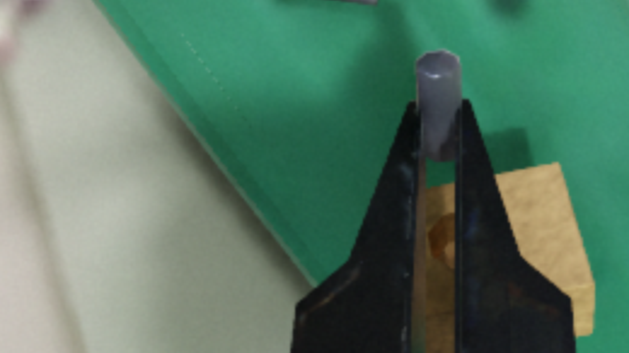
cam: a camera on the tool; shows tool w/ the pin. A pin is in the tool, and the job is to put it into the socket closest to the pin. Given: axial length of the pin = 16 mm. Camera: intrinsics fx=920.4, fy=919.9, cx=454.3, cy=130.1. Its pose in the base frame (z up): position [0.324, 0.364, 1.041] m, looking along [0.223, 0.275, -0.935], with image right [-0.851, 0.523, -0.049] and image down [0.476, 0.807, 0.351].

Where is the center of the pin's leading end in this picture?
(442, 148)
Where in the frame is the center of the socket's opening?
(462, 238)
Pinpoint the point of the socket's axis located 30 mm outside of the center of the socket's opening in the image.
(441, 127)
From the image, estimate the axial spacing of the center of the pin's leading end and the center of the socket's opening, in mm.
28.8 mm
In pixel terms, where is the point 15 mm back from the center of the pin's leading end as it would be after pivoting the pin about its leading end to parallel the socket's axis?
(428, 76)
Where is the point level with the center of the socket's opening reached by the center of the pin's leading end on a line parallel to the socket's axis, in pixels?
(461, 253)
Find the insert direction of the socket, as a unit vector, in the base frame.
[0.38, 0.75, -0.54]
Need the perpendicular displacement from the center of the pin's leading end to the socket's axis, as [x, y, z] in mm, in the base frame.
[-0.7, -1.2, -2.2]
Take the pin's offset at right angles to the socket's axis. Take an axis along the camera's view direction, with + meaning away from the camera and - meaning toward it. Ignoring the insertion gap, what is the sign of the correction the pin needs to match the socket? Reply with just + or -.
+
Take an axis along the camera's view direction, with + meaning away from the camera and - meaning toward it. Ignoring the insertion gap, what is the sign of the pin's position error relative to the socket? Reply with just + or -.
-
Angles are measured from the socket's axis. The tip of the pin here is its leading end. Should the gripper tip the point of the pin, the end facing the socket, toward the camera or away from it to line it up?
Away from it
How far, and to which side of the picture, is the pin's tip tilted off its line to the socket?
5° to the left
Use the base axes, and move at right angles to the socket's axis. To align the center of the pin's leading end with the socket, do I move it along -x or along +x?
-x
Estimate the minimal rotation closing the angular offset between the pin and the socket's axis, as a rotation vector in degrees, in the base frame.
[-4, 5, 4]
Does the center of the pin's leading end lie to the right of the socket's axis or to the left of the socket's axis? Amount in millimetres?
left, 0.5 mm
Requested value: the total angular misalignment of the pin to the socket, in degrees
7 degrees
